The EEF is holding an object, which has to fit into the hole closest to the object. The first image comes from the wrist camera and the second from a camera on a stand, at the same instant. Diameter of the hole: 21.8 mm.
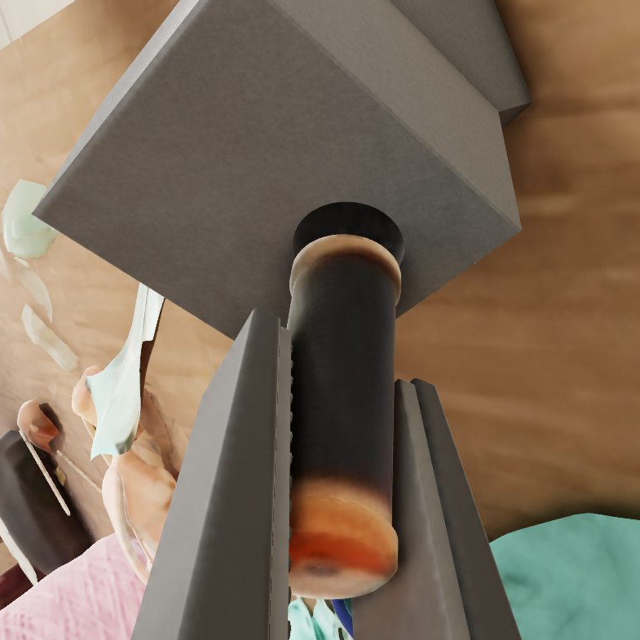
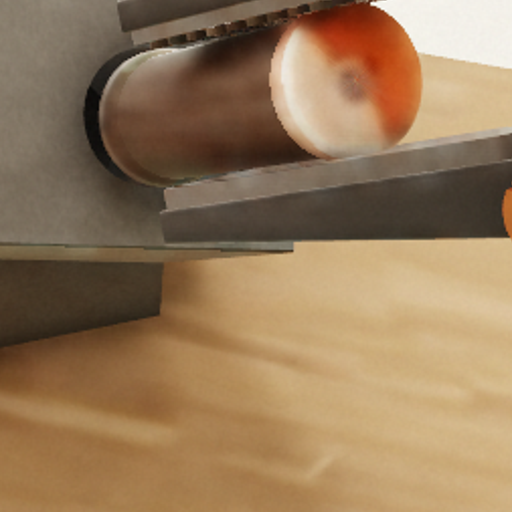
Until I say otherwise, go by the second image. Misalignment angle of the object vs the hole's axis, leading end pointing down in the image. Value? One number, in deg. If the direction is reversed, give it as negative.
0
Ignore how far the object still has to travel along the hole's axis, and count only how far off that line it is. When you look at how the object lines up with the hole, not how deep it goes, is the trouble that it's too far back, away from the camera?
No
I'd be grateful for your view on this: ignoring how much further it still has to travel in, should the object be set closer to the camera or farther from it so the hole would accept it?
farther
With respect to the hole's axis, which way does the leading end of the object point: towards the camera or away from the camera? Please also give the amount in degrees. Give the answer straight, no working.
away, 1°
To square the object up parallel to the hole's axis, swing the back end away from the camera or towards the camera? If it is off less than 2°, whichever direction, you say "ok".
ok
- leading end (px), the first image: [346, 275]
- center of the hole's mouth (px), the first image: [348, 248]
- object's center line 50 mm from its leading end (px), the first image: [324, 509]
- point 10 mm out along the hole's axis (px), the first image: [345, 281]
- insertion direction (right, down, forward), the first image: [0.03, -0.69, 0.72]
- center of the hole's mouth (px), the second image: [147, 117]
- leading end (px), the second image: [159, 119]
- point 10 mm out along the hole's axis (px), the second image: [176, 110]
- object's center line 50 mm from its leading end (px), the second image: [323, 86]
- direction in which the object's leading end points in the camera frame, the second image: [-0.36, 0.01, 0.93]
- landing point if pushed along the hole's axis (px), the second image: [140, 123]
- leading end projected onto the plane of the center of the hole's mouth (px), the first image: [348, 254]
